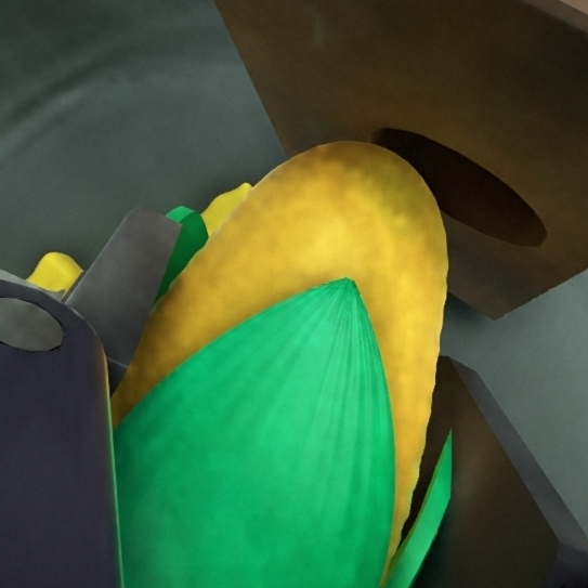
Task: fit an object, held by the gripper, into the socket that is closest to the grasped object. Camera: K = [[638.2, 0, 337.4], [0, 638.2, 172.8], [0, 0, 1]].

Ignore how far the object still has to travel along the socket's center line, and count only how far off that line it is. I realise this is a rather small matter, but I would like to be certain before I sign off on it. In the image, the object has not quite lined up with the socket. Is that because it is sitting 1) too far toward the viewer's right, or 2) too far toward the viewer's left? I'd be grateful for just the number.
2
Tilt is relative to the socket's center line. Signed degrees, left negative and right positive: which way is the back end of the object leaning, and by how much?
+12°
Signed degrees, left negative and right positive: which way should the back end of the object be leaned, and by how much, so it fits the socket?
-12°
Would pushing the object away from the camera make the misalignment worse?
No
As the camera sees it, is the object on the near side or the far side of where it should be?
the near side
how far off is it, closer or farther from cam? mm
closer, 0.9 mm
